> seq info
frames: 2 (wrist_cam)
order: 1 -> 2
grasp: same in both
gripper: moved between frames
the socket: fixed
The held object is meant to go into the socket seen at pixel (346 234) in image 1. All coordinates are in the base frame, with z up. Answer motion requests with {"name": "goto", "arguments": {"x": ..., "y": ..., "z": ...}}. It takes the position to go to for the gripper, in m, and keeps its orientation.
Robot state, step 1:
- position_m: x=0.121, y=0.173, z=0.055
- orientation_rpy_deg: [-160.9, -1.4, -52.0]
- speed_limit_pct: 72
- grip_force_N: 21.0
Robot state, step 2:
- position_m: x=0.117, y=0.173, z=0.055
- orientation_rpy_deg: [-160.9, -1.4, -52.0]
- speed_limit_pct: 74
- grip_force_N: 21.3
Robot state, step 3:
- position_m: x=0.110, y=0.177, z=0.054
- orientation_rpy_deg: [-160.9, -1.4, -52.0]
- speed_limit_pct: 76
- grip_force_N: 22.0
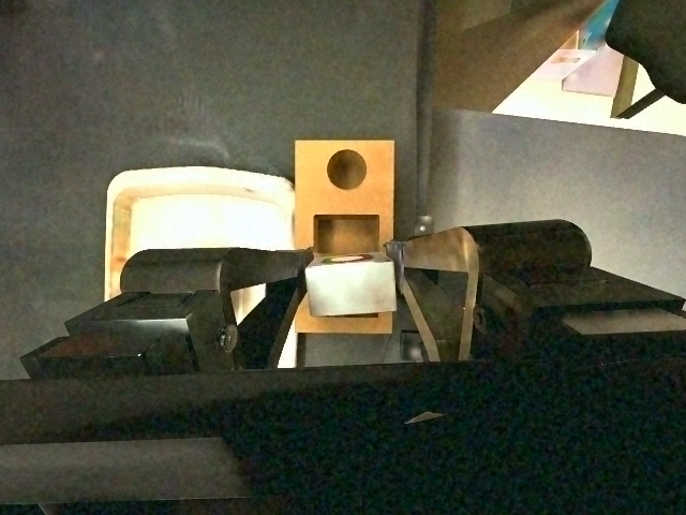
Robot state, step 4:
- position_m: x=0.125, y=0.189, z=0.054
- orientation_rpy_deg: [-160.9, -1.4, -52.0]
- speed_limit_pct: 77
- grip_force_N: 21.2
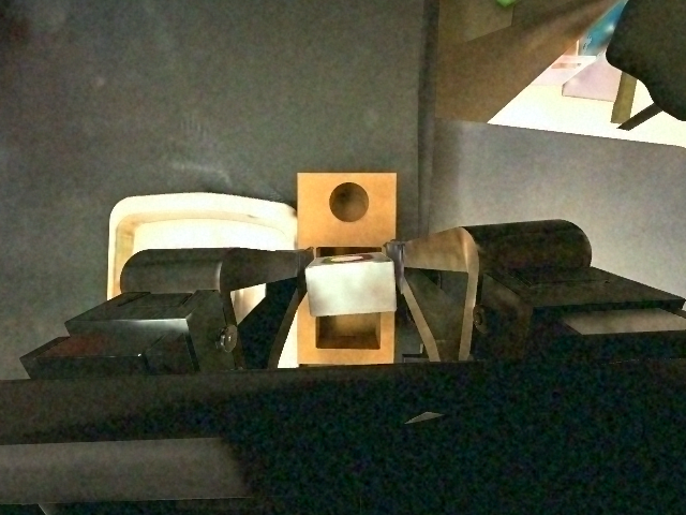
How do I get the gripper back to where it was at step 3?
{"name": "goto", "arguments": {"x": 0.110, "y": 0.177, "z": 0.054}}
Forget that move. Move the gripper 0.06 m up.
{"name": "goto", "arguments": {"x": 0.125, "y": 0.189, "z": 0.114}}
